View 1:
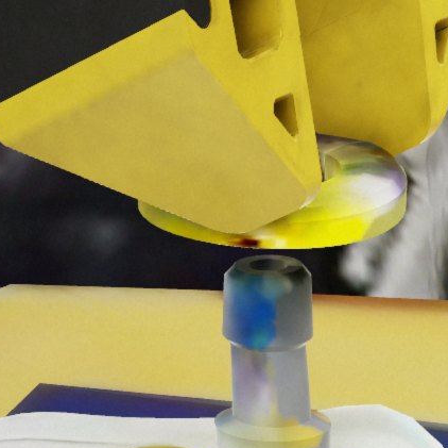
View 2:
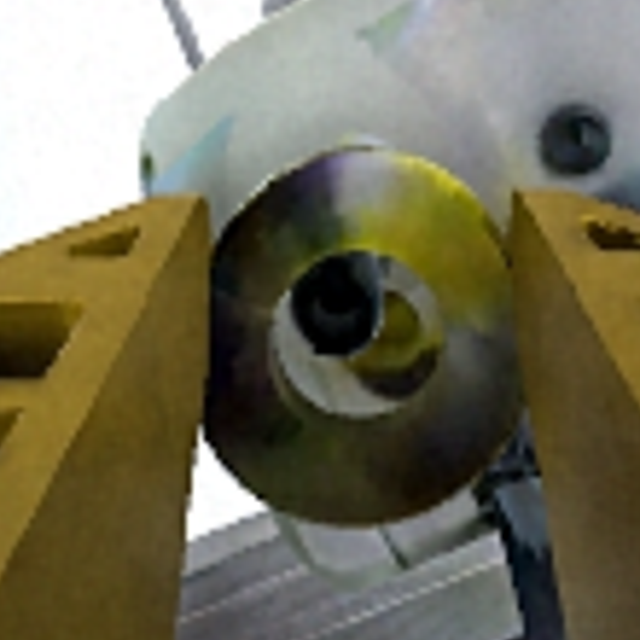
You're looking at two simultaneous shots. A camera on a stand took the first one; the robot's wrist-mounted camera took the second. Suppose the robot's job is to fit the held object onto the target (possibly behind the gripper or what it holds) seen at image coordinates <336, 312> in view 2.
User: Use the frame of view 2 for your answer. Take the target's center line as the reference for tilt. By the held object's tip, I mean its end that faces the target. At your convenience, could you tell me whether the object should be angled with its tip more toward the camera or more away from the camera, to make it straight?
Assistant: Toward
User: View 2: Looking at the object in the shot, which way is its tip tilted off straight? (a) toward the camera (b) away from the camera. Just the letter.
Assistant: b
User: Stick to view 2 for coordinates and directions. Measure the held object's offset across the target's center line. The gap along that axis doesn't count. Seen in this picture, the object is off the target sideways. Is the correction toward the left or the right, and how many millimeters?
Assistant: Toward the left, 2.2 mm
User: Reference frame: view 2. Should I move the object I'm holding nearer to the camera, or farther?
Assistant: I should move it farther.
